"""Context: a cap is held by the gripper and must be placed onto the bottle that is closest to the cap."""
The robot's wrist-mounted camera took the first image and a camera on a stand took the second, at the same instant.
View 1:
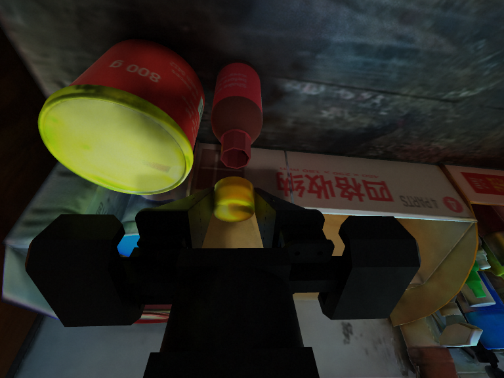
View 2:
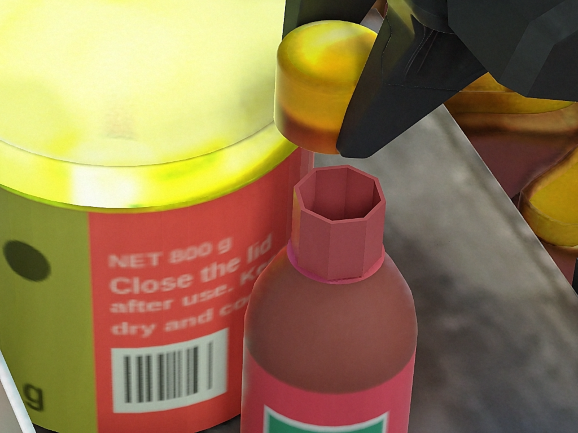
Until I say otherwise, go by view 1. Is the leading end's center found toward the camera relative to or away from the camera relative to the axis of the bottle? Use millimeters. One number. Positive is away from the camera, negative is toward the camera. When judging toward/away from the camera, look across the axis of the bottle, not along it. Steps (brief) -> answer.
View 1: leading end at (234,187), bottle at (235,158)
View 2: leading end at (330,122), bottle at (339,193)
Let g be the gap along the axis, d the offset away from view 1's camera, and s the offset to the right in view 1
s ≈ 0.2 mm
In view 1 it looks 25.0 mm out along the axis: 0.71 g + 0.7 d = 25.0
In view 2 it looks 21.2 mm out along the axis: 0.76 g - 0.31 d - 0.57 s = 21.2
Solving: g = 30.1 mm, d = 5.1 mm
Answer: 5.1
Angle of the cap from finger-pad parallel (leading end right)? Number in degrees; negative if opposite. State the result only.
0
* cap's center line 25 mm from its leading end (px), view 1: (233,211)
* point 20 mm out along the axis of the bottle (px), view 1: (234,174)
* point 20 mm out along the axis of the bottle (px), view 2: (343,143)
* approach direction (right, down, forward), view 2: [-0.04, 0.75, 0.66]
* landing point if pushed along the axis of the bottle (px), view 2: (325,198)
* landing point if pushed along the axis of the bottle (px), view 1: (235,162)
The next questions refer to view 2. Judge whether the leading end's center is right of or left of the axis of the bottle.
left
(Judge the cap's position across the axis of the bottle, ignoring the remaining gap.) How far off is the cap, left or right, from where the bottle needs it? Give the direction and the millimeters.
4.3 mm left
